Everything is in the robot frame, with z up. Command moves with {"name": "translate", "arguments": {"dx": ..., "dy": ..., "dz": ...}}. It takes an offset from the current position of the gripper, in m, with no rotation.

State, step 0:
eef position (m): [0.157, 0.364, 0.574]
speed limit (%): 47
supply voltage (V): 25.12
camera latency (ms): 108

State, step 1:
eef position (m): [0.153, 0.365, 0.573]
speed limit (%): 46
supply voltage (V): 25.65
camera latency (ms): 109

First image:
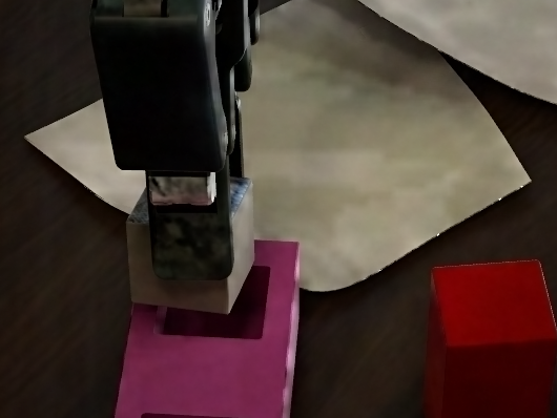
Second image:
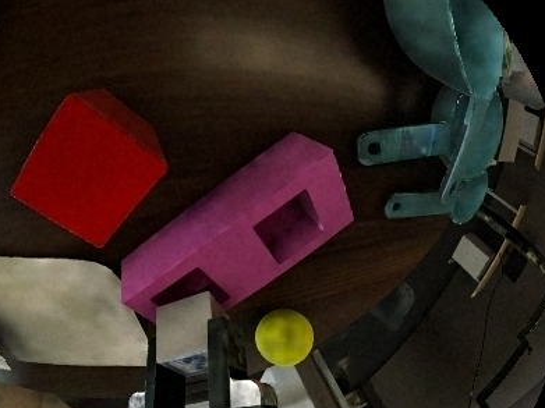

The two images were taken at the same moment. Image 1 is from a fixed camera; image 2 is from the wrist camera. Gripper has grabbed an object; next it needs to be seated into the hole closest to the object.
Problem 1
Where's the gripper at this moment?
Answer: [0.153, 0.365, 0.573]
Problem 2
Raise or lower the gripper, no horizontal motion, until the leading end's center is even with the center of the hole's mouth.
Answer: {"name": "translate", "arguments": {"dx": 0.000, "dy": 0.000, "dz": -0.003}}
